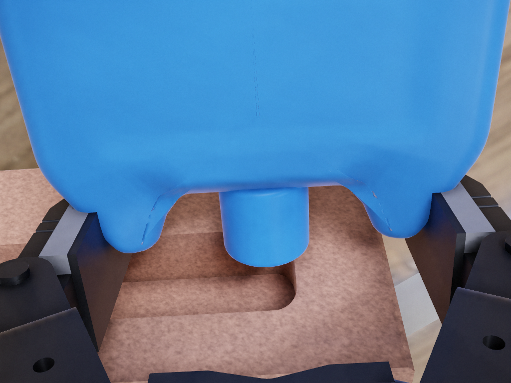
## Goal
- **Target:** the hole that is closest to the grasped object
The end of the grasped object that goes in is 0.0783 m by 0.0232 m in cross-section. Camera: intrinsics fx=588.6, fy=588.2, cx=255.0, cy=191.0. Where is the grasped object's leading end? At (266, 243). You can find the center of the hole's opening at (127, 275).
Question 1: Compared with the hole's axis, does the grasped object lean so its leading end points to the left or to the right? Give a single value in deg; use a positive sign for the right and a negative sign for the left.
-3
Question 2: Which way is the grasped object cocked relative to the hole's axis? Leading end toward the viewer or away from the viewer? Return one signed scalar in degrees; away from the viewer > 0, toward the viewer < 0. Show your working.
If it were straight, the grasped object would be seen about 43° from end-on
It's seen about 54° from end-on
Its tail end leans 54 - 43 = 11° away from the viewer, so its leading end points toward the viewer
So: -11
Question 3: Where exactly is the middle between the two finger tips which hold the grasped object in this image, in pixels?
(264, 202)
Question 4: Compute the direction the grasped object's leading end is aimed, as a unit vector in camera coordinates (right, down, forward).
[0.06, 0.86, 0.51]
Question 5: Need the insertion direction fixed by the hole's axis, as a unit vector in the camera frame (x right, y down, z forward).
[0.07, 0.74, 0.67]
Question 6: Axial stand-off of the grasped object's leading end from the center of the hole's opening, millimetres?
9.0 mm
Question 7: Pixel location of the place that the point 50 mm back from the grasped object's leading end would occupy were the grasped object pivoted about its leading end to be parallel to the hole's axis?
(250, 45)
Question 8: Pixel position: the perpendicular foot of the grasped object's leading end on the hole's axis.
(119, 250)
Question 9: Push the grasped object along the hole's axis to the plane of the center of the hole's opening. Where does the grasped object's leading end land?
(268, 268)
